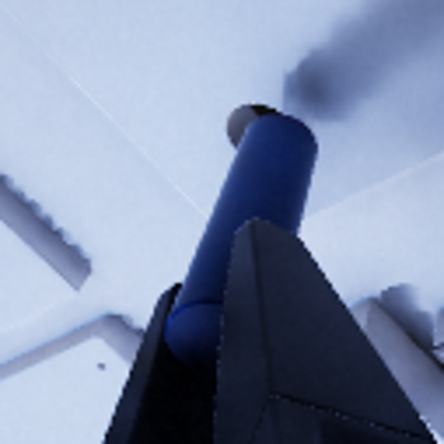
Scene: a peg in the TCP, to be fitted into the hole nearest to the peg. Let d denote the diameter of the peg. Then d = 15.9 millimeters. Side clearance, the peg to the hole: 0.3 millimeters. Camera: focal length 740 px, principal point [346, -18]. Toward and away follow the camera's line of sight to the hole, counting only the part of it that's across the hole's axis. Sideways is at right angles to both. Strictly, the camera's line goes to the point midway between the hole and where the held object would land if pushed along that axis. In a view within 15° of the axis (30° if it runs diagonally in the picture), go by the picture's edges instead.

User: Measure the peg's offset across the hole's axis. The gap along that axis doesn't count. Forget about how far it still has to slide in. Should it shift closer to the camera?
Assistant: No
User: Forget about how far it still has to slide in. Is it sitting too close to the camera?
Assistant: Yes
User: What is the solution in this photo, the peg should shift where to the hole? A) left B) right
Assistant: A
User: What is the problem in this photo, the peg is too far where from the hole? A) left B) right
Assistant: B
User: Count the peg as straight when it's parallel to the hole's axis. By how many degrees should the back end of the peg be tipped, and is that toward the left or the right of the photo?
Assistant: 5°, toward the left.
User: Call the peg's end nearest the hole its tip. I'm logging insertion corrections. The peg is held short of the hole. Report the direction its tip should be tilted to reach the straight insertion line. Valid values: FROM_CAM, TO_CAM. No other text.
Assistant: TO_CAM
